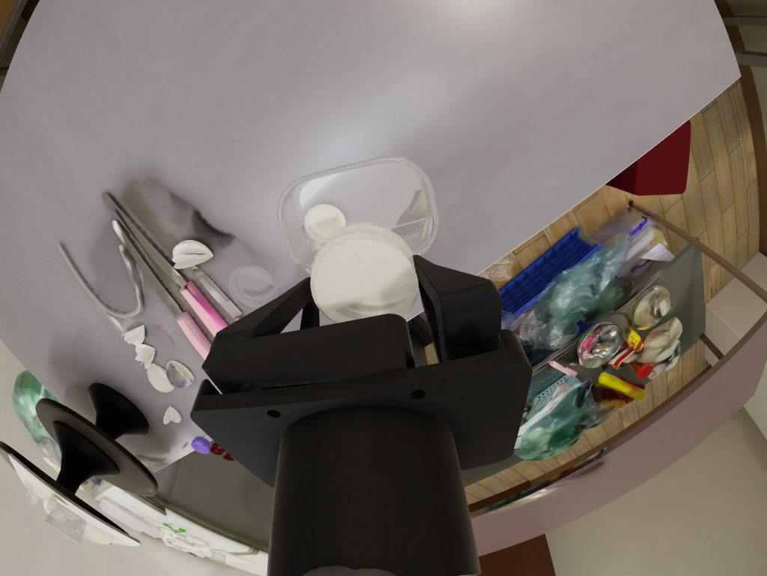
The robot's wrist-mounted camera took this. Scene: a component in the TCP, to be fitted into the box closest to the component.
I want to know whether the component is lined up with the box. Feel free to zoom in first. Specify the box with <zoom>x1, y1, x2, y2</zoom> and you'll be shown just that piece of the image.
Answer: <zoom>210, 30, 550, 370</zoom>
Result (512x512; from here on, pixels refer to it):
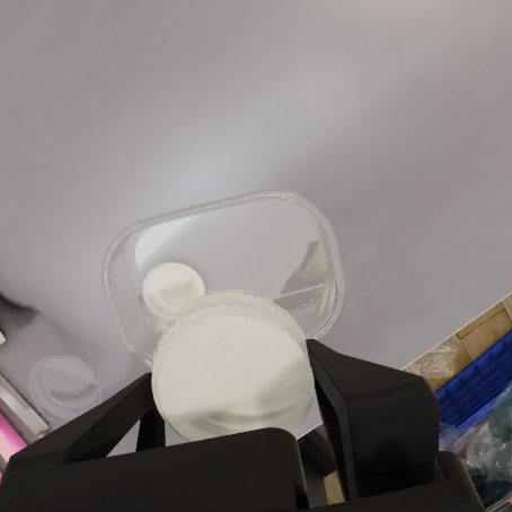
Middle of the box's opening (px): [222, 289]
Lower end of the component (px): [234, 352]
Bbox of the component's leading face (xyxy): [166, 288, 300, 410]
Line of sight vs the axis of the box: 20°
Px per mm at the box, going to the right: 1.7
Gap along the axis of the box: 103 mm
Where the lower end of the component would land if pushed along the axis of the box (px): [240, 271]
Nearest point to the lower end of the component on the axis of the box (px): [207, 376]
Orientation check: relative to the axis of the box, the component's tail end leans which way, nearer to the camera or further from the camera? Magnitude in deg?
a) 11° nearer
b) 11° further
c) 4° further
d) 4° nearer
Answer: d
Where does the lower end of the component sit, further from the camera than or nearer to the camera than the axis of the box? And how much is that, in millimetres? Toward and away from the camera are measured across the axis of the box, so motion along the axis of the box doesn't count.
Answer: Nearer, 12 mm
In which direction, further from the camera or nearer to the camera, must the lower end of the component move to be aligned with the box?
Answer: Further
